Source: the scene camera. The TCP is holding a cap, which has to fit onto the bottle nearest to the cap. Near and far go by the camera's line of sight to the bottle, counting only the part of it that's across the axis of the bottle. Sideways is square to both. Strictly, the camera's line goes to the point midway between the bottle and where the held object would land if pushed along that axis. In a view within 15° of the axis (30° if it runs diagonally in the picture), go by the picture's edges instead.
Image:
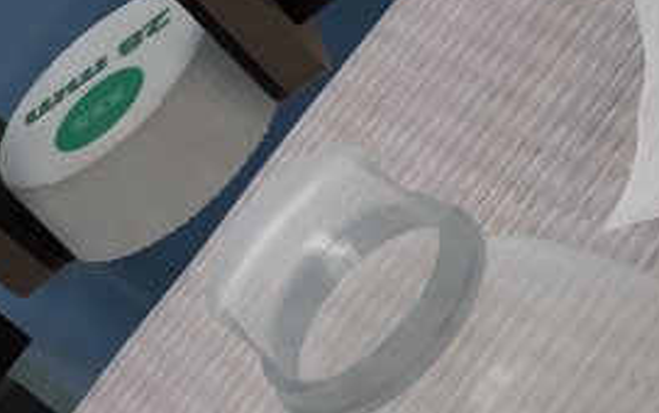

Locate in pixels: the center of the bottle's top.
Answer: [288, 233]
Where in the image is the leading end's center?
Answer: [173, 158]
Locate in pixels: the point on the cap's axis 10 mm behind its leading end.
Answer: [115, 97]
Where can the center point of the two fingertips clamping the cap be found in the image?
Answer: [127, 106]
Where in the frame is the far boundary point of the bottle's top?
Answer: [250, 199]
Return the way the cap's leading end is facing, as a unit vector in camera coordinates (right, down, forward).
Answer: [0.59, 0.63, 0.51]
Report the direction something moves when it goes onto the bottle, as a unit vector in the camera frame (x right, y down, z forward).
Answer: [0.63, 0.57, 0.53]
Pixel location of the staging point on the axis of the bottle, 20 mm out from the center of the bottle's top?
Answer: [169, 125]
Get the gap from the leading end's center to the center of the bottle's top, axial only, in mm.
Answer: 17 mm
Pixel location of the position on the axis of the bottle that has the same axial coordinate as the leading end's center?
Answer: [187, 141]
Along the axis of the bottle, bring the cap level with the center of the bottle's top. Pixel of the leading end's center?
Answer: [274, 249]
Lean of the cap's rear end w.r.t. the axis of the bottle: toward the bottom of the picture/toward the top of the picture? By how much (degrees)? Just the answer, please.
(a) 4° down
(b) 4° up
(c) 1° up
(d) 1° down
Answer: b
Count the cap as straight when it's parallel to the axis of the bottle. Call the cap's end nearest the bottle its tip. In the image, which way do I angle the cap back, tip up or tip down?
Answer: Tip up
